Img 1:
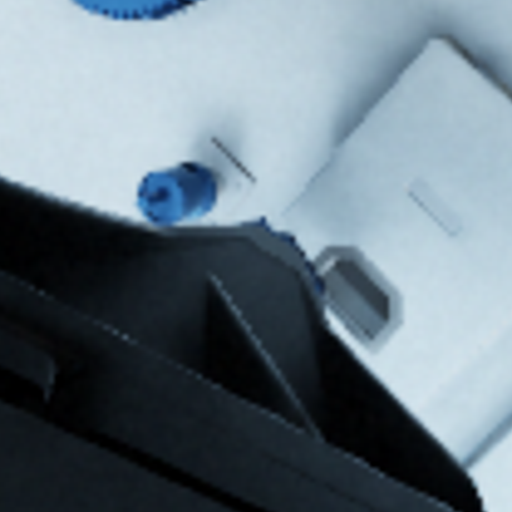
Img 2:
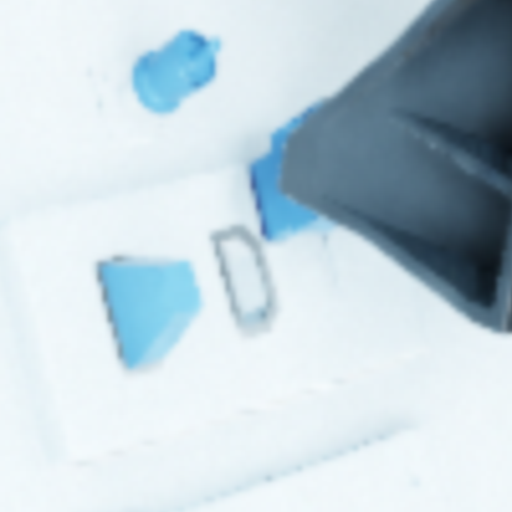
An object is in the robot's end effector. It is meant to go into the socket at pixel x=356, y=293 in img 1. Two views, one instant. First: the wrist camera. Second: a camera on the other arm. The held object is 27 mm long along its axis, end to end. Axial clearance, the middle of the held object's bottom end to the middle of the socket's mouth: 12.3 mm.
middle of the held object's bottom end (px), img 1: (294, 268)
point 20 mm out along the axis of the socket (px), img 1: (322, 319)
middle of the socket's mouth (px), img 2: (247, 280)
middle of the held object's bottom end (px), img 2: (267, 205)
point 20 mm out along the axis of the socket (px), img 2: (310, 247)
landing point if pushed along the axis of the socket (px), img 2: (230, 226)
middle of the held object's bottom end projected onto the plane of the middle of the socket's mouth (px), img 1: (317, 255)

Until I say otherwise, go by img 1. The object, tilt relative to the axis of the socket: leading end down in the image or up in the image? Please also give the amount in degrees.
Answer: down, 3 degrees

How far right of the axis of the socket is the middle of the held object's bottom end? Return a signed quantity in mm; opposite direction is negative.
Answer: -9

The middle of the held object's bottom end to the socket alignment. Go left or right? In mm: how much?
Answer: right, 9 mm

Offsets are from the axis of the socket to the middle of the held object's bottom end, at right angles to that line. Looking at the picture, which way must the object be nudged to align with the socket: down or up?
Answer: Down

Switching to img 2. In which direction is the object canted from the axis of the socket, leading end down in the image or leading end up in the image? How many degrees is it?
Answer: down, 3 degrees

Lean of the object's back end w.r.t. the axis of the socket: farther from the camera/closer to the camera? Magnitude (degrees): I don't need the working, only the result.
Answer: farther, 2 degrees
